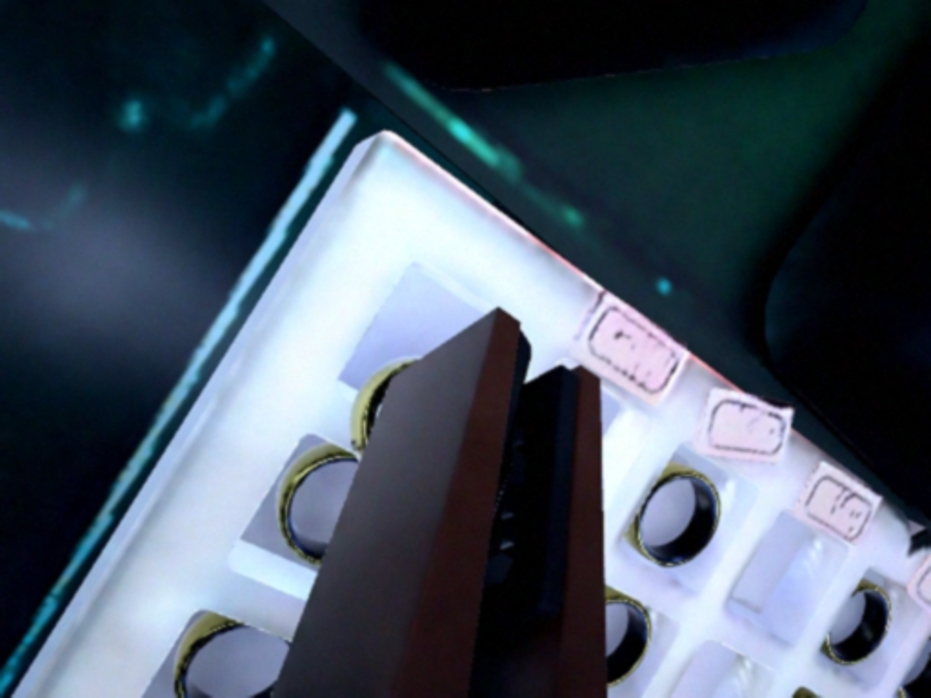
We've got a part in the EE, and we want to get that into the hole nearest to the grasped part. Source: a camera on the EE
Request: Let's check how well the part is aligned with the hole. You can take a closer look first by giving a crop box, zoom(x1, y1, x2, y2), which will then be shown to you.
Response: zoom(130, 210, 610, 690)
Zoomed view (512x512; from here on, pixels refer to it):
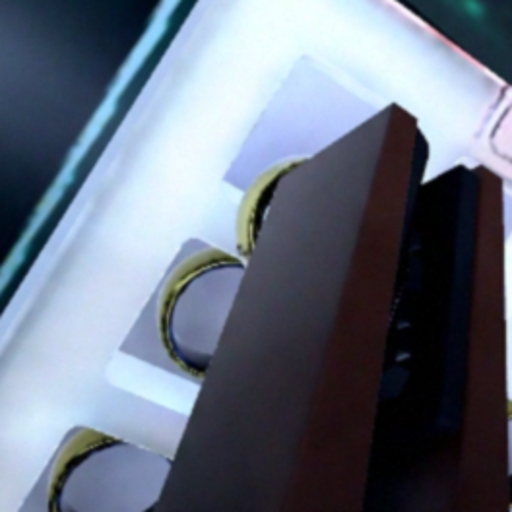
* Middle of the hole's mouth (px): (326, 159)
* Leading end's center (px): (301, 224)
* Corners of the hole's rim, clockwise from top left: (303, 48), (428, 131), (348, 262), (216, 190)
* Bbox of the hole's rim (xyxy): [216, 48, 428, 262]
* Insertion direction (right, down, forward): [-0.34, -0.18, 0.92]
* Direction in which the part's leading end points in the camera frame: [-0.46, -0.06, 0.89]
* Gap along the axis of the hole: 4 mm
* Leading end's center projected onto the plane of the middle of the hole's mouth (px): (295, 218)
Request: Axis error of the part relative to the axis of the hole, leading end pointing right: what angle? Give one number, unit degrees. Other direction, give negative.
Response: -8
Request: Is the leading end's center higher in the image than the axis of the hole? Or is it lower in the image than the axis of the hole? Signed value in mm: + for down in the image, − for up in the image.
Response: 10
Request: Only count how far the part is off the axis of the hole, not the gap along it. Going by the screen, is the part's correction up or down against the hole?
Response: The correction is up on the screen.
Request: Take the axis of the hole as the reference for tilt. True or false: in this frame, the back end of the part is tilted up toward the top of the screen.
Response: True
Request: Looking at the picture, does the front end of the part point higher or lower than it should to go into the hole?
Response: lower
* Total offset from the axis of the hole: 11 mm
